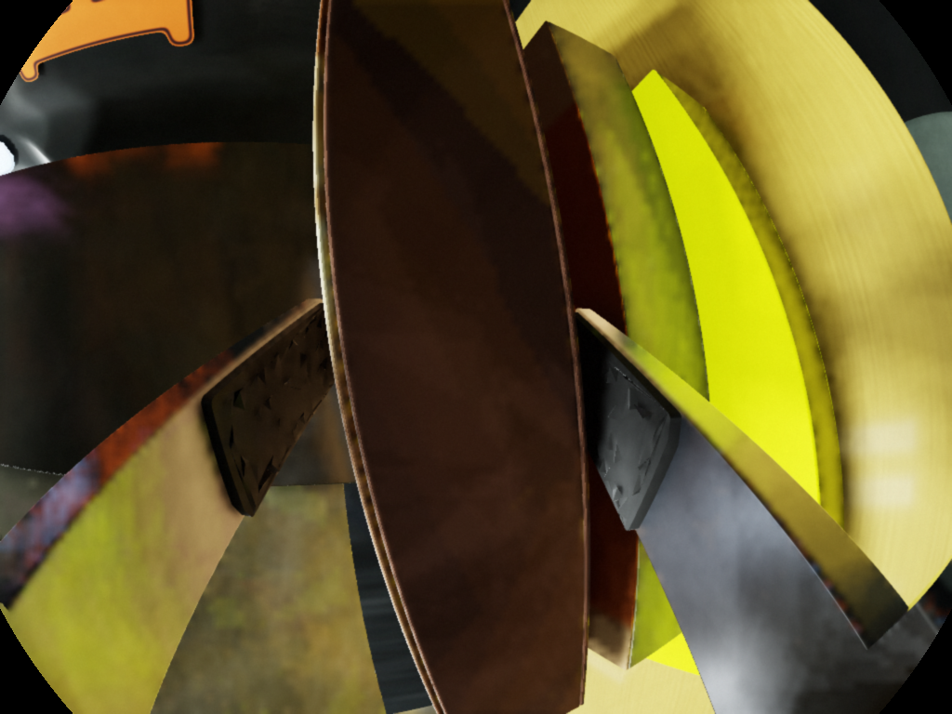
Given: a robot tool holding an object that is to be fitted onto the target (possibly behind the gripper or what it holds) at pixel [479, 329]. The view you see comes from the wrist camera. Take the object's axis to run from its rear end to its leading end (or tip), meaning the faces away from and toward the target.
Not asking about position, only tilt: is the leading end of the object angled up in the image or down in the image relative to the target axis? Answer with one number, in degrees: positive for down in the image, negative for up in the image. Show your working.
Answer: Leading end at (430, 269)
30 mm back along its center line: (352, 278)
If it were straight, that would be at (352, 263)
The difference has a component of 14.6 px down in the image
At about 2.75 px/mm, that's 14.6 / 2.75 = 5.3 mm
Its rear end leans asin(5.3 / 30) = 10° that way, so its leading end points up in the image
Final answer: -10
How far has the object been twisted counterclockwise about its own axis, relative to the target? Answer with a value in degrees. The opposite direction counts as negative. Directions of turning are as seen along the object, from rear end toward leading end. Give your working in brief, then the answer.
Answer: Across its leading end, its midline runs from (403, 18) to (477, 572)
Matched to the target, that would run from (393, 53) to (501, 601)
So it's rolled about 11° clockwise
Final answer: -11
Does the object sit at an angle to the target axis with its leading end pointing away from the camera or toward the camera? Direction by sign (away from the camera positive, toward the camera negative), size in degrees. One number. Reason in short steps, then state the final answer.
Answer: If it were straight, the object would be seen about 73° from end-on
It's seen about 74° from end-on
Its rear end leans 74 - 73 = 1° away from the camera, so its leading end points toward the camera
Final answer: -1
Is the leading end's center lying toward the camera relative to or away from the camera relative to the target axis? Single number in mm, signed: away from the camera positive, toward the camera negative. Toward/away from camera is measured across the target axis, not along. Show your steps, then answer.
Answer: Leading end at (430, 269), target at (479, 329)
Gap along the axis ≈ 30.0 mm
Pushed straight on, it lands at (500, 277)
Its miss has a component of 16.8 px toward the camera
Scale that way ≈ 1.03 px/mm
Offset = 16.8 / 1.03 = 16.3 mm
Final answer: -16.3
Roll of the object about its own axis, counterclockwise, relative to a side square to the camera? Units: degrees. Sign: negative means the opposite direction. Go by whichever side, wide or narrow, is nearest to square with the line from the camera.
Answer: +9
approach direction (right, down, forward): [0.91, 0.01, 0.42]
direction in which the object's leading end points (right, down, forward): [0.92, -0.16, 0.36]
